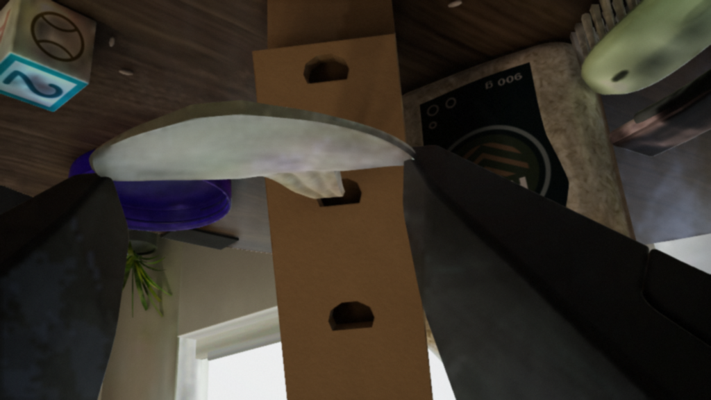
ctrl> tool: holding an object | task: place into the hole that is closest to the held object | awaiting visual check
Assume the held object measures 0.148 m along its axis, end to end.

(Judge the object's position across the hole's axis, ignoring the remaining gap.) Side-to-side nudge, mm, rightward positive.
1.6 mm
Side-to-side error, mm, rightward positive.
-1.6 mm
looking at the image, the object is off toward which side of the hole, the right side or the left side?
the left side
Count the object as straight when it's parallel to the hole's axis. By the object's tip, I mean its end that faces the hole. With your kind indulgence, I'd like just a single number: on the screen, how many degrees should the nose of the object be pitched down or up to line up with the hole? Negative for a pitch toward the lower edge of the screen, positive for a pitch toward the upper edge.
+2°
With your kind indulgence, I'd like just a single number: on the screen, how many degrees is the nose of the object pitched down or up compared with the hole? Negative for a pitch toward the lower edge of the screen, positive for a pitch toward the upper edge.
-2°
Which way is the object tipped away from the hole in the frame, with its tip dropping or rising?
dropping
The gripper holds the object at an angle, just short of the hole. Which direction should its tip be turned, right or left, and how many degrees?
Right, 3 degrees
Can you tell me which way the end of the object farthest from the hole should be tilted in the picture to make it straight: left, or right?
Left
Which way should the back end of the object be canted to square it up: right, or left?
It should be canted left.
